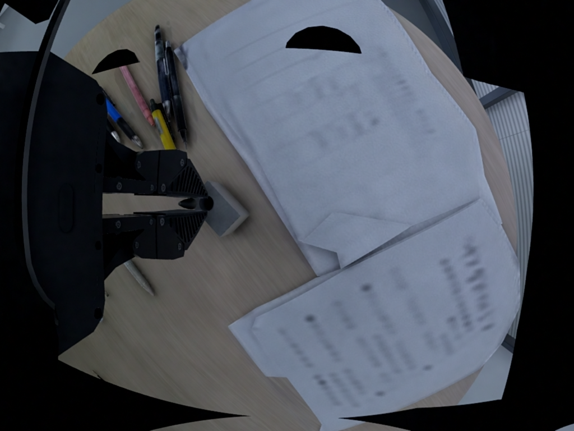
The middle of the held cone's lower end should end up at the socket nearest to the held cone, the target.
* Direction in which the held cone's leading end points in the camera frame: [0.14, -0.03, 0.99]
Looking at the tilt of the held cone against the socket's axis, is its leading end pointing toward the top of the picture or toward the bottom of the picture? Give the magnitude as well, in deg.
0°
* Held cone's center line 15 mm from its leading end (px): (182, 203)
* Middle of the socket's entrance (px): (206, 203)
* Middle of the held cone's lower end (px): (191, 203)
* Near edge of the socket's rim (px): (213, 203)
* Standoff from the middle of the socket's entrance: 15.9 mm
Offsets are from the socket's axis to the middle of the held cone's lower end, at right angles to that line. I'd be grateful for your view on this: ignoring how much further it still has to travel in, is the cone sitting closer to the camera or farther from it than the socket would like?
farther
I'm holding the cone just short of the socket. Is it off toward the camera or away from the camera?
It's off away from the camera.
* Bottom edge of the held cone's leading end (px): (191, 209)
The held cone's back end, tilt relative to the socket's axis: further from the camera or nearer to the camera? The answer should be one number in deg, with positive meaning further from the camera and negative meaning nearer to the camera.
3
